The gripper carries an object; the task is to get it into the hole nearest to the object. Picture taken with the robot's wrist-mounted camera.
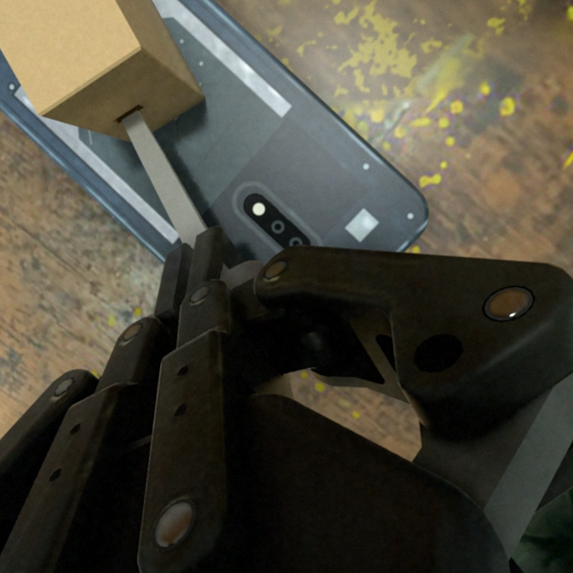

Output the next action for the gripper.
Tilt the object's rear end 5.0° away from the camera, pivoting on its leading end. Then push it straight in.
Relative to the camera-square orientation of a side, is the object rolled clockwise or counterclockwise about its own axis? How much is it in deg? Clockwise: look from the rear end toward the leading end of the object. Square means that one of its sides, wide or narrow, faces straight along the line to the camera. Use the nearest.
counterclockwise, 13.7°
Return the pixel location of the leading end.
[130, 116]
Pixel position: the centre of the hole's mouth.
[128, 114]
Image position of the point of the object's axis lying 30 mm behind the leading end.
[178, 203]
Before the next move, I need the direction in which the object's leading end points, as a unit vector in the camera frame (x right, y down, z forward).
[-0.48, -0.88, 0.05]
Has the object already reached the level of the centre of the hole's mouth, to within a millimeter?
yes
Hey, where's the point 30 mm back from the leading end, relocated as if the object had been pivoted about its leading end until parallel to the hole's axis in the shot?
[180, 204]
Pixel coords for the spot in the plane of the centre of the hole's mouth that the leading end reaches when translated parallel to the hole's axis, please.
[129, 114]
